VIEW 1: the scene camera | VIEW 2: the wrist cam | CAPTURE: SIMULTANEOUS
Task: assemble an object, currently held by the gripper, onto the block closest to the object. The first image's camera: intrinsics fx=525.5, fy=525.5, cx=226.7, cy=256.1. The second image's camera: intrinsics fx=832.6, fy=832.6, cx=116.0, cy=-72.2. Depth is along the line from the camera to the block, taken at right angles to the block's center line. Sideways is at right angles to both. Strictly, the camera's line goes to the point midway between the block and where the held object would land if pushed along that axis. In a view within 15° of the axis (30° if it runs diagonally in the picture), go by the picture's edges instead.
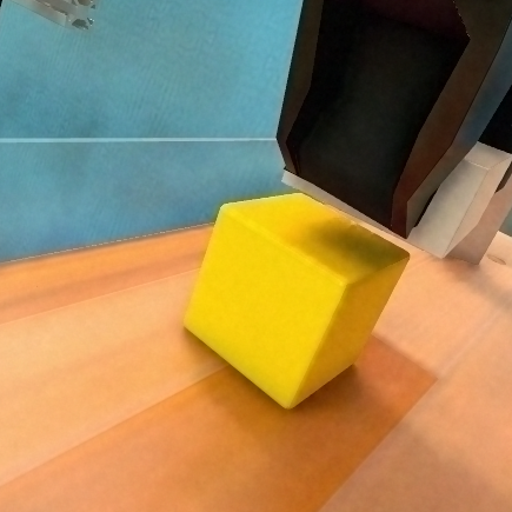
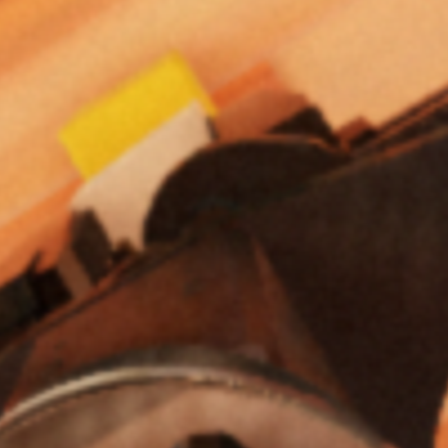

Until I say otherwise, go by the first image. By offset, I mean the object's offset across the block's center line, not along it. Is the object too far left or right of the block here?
right

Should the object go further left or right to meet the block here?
left

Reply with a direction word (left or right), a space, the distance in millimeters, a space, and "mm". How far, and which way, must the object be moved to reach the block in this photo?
left 8.9 mm

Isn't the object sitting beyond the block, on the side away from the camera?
No

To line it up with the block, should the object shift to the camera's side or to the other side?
the other side

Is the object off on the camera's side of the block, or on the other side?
the camera's side
